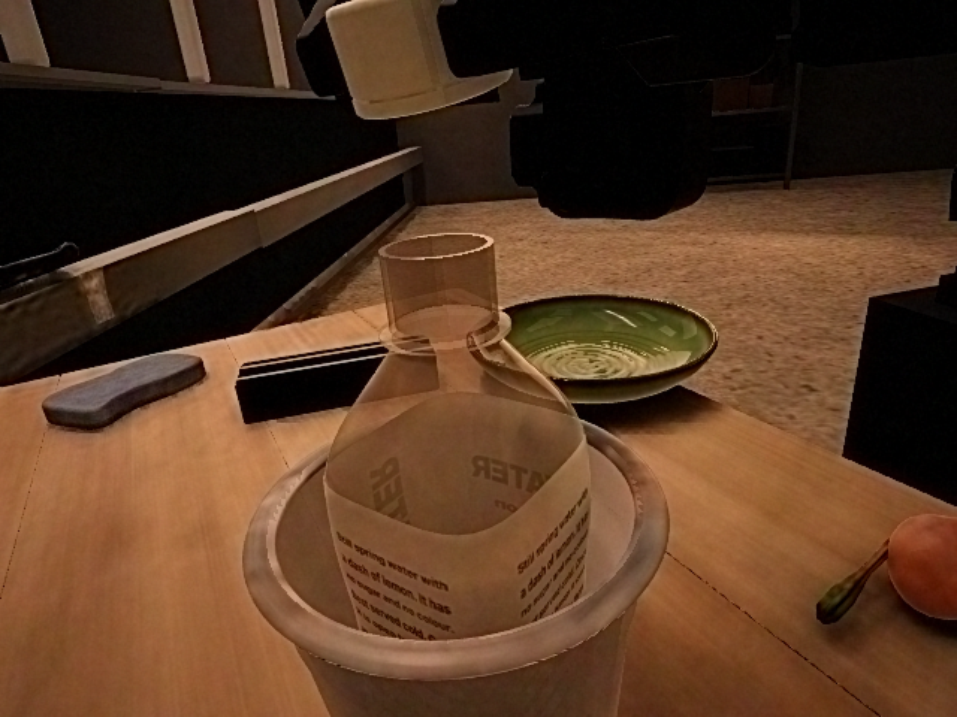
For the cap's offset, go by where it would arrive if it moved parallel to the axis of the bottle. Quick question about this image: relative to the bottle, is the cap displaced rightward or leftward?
It's displaced rightward.
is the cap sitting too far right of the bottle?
yes
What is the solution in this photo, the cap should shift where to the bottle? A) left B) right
A
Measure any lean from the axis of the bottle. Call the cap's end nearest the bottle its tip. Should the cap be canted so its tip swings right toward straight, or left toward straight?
Left
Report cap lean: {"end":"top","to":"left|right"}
{"end":"top","to":"left"}
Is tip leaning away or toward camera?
away
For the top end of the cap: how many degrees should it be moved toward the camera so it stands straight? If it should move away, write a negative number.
-11°
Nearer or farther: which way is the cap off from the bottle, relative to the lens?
Farther
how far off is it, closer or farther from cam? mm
farther, 4 mm
